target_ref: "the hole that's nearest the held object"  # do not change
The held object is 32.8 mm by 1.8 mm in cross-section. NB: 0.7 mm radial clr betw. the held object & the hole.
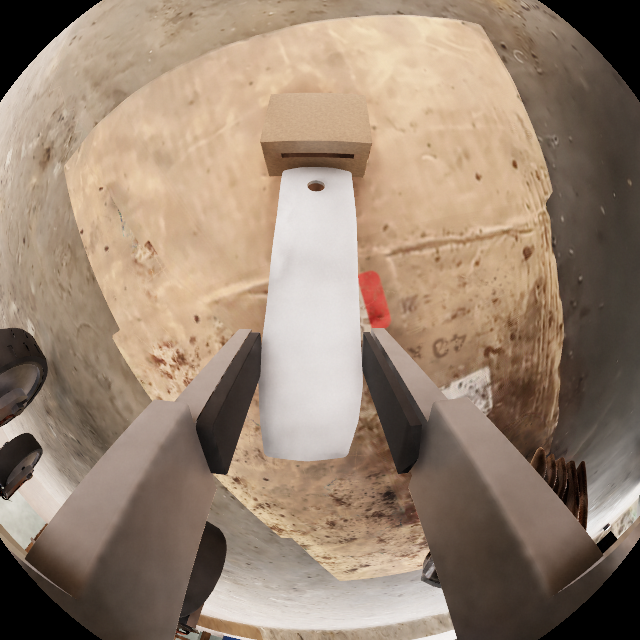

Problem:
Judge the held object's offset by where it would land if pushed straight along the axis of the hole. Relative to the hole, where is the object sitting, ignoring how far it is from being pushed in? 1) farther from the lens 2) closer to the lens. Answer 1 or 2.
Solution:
1

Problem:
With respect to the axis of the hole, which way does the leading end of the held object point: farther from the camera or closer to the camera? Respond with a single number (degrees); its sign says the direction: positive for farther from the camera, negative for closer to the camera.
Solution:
13.4

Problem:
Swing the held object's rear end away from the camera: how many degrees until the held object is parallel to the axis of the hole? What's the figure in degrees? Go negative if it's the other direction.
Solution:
13.4
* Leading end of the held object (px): x=318, y=168
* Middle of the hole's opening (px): x=317, y=155
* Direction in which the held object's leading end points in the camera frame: [0.02, -0.93, 0.37]
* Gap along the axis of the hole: 3 mm
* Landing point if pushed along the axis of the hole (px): x=318, y=164
